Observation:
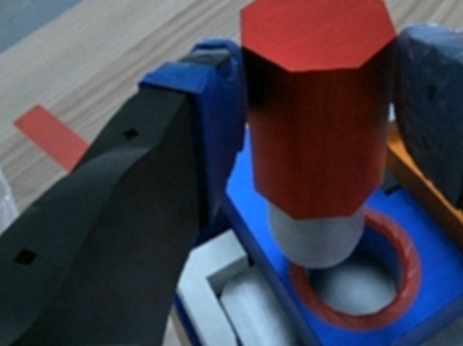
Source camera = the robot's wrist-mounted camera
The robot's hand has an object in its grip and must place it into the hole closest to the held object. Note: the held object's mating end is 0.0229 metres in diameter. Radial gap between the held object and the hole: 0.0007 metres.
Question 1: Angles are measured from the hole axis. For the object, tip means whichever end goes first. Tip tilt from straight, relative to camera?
6° toward the camera.

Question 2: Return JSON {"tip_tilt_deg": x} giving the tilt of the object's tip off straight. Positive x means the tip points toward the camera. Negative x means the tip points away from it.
{"tip_tilt_deg": 6}

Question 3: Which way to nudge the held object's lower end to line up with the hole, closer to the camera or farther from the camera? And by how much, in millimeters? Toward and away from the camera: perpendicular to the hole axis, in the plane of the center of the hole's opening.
2 mm closer

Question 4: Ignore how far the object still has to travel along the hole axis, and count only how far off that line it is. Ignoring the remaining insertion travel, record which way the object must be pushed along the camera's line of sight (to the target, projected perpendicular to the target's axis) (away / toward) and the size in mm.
Toward, 2 mm

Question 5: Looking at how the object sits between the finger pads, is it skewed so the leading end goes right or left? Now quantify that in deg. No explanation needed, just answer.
0°

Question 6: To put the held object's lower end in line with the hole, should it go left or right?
Right

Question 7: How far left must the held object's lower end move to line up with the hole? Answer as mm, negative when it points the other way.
-10

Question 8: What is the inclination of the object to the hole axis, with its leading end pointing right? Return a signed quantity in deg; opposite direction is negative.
0

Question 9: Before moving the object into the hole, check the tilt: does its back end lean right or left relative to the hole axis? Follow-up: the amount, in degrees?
0°
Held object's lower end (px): x=315, y=231
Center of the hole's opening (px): x=353, y=262
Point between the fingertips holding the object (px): x=311, y=37
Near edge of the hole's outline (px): x=352, y=315
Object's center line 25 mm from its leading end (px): x=315, y=162
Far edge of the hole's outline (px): x=354, y=216
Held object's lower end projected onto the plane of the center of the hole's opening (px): x=315, y=251
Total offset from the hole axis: 10 mm
